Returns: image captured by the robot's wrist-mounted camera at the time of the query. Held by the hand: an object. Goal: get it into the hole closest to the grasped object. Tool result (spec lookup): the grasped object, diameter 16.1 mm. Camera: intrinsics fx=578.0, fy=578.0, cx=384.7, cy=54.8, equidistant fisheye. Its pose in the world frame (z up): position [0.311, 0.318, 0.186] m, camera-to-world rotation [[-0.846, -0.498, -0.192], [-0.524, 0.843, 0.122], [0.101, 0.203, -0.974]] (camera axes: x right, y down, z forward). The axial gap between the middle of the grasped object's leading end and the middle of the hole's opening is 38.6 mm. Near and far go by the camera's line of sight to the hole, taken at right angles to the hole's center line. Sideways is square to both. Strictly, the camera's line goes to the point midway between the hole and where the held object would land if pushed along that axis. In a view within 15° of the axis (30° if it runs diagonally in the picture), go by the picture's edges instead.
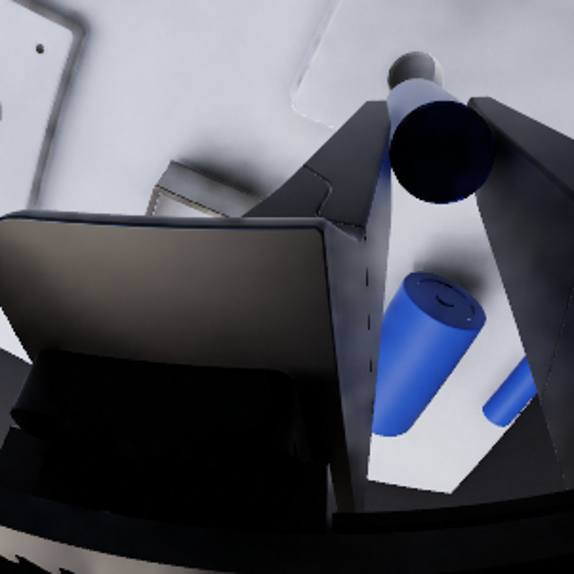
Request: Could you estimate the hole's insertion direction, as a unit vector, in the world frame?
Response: [0.00, 0.00, -1.00]
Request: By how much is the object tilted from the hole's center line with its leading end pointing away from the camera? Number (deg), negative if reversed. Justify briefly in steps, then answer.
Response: Leading end at (417, 112)
30 mm back along its center line: (430, 133)
If it were straight, that would be at (442, 160)
The difference has a component of 28.7 px towards the camera
At about 4.97 px/mm, that's 28.7 / 4.97 = 5.8 mm
Its rear end leans asin(5.8 / 30) = 11° that way, so its leading end points away from the camera
Final answer: 11
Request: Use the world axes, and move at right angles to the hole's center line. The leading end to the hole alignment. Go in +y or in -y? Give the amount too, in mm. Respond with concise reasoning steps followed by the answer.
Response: Move right ≈ 4.1 mm, along [-0.48, -0.88, 0.00]
Move away from the camera ≈ 4.4 mm, along [-0.88, 0.48, 0.00]
y: 4.1 × -0.88 + 4.4 × 0.48 = -1.5 mm
Final answer: 1.5 mm -y
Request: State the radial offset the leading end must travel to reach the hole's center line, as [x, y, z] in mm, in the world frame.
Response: [-5.8, -1.4, 0.0]
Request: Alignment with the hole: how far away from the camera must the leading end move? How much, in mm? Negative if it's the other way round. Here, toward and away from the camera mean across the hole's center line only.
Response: 4.4
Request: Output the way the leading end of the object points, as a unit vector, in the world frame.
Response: [-0.16, 0.11, -0.98]
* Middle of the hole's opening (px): (416, 79)
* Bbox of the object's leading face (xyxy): [382, 78, 451, 146]
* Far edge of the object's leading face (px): (434, 141)
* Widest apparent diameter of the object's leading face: 69 px
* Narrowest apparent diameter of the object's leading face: 67 px
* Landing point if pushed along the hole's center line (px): (397, 74)
